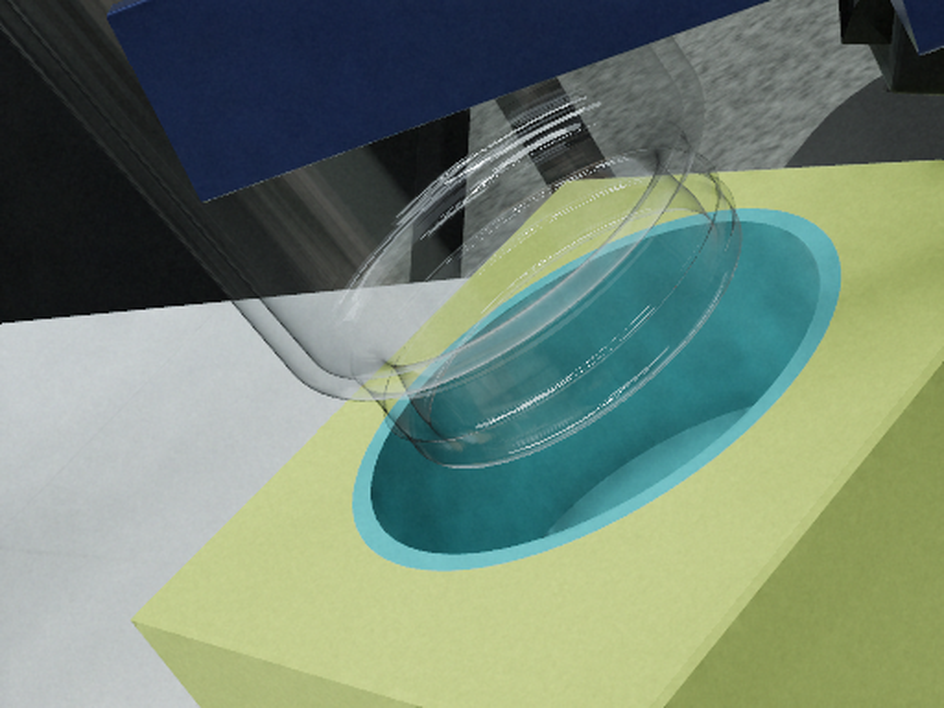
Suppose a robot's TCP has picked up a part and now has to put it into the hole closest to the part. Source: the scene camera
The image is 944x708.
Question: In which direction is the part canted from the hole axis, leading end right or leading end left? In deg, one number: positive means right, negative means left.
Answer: 5
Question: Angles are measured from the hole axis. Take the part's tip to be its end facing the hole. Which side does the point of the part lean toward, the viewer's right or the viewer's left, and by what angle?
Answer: The viewer's right, 5°
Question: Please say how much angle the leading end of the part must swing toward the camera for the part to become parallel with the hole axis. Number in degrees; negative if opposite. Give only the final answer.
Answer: -1
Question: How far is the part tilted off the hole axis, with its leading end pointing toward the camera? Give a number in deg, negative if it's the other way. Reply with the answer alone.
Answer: 1
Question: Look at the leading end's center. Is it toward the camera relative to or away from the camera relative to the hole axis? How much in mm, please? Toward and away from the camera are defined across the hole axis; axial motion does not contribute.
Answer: away, 10 mm
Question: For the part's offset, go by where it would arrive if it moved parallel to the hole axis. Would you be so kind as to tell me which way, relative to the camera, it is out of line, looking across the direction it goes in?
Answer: Away from the camera
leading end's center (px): (576, 331)
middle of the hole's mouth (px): (587, 377)
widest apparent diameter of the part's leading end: 395 px
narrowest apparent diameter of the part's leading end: 161 px
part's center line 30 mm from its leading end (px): (464, 185)
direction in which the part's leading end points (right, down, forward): [0.58, 0.72, 0.38]
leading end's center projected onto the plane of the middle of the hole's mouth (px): (585, 345)
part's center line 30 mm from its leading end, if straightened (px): (479, 176)
